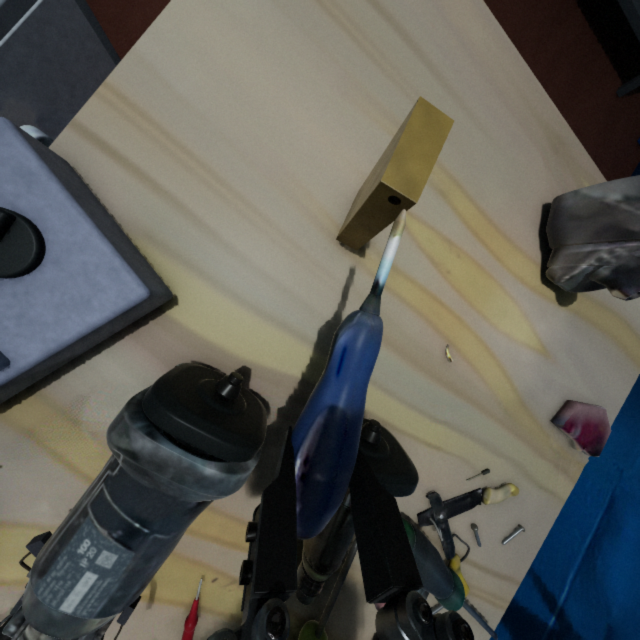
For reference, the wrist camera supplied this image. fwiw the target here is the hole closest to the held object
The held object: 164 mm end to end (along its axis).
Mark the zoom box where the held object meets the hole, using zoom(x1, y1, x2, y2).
zoom(340, 170, 440, 270)
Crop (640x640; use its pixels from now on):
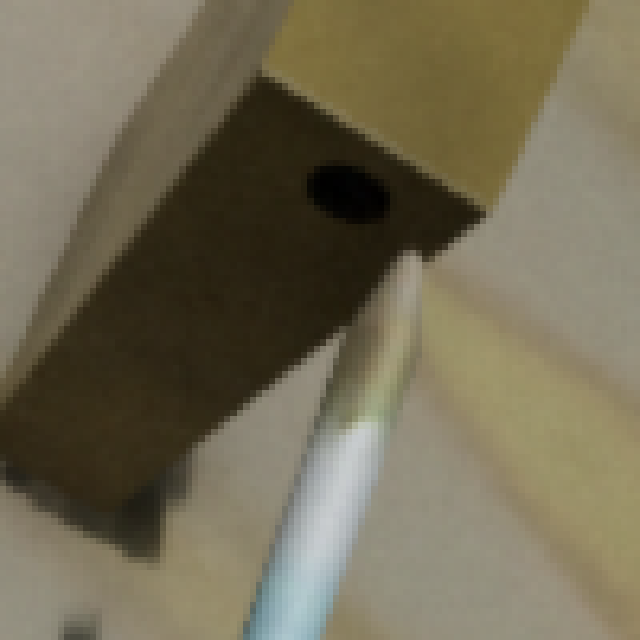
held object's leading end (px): (412, 254)
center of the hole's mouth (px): (347, 194)
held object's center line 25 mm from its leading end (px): (303, 594)
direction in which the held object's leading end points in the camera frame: [0.28, -0.95, -0.11]
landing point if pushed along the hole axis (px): (455, 158)
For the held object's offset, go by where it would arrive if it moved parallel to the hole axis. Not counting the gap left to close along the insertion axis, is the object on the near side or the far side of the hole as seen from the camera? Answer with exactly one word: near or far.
near
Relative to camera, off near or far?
Near
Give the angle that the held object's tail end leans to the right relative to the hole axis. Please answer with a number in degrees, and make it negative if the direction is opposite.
+7.4
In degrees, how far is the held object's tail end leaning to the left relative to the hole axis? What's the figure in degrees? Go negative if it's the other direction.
-7.4
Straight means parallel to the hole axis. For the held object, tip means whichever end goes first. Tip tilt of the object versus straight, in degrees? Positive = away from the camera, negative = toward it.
-8.9°
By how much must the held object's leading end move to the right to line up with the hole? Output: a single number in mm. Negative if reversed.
-6
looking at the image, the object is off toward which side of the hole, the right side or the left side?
the right side
